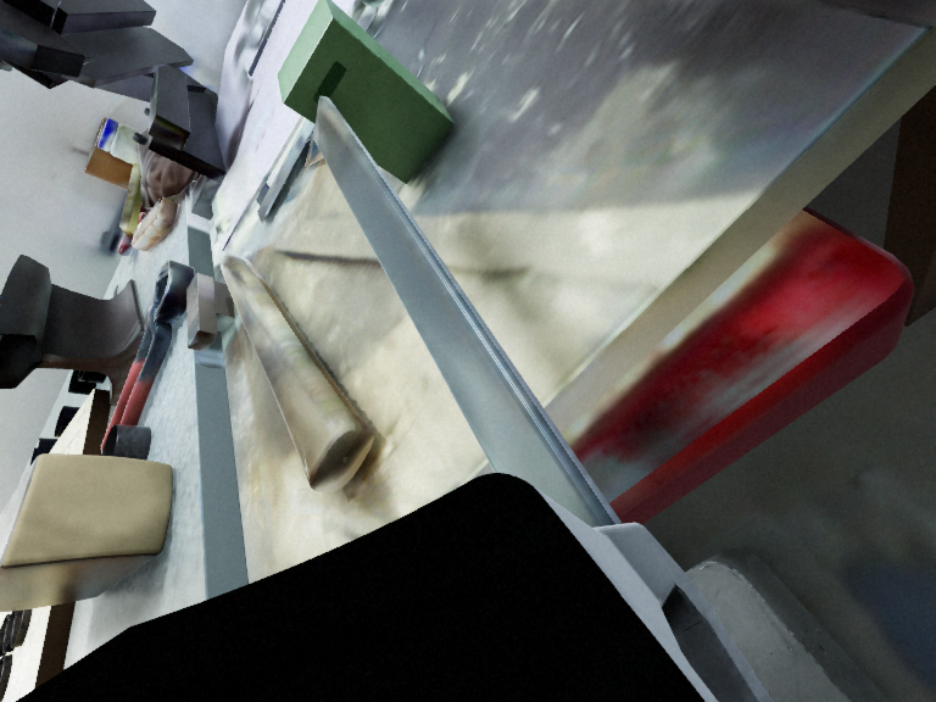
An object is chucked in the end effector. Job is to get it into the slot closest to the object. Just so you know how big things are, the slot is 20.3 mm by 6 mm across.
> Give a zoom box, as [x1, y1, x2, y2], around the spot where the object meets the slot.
[220, 0, 430, 210]
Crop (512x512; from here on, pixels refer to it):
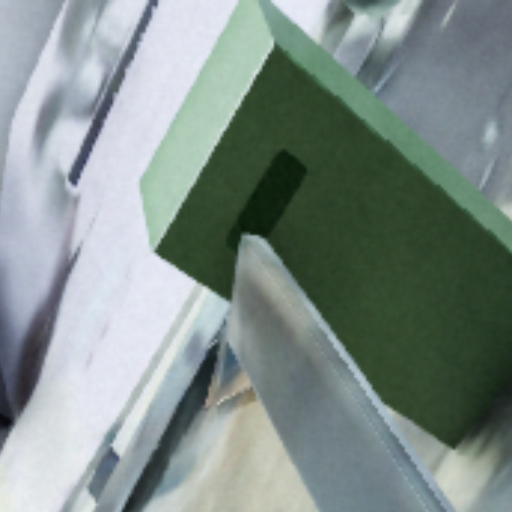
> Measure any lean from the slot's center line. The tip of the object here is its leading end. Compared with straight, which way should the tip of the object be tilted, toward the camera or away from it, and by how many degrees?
Toward the camera, 3°
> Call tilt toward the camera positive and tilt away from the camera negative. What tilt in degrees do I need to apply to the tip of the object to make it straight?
+3°
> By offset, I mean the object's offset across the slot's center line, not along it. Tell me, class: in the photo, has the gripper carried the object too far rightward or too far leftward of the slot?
It has carried it too far leftward.
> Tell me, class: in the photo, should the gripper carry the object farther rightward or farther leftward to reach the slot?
It should carry it farther rightward.
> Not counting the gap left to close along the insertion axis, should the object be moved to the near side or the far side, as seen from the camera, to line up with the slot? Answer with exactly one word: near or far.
near
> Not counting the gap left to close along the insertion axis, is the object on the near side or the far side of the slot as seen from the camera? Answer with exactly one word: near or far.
far
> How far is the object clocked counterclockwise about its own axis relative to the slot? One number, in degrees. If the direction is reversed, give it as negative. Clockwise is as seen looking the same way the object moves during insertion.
20
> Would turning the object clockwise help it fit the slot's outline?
Yes.
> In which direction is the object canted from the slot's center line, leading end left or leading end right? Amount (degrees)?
8 degrees left
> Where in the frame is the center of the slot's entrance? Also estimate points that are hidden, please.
(265, 206)
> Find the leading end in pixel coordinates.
(246, 291)
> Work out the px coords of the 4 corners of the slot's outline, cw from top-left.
(281, 145), (310, 169), (251, 263), (221, 243)
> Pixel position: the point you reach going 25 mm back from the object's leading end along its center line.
(286, 357)
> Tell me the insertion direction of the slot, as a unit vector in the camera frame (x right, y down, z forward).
[-0.32, -0.78, 0.53]
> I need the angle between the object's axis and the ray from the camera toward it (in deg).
24
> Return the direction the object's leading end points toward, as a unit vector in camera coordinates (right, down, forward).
[-0.44, -0.71, 0.54]
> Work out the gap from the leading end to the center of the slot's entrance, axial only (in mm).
24.5
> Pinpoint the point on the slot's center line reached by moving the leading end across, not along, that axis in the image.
(286, 272)
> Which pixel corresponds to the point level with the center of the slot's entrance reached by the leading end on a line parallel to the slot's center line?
(227, 225)
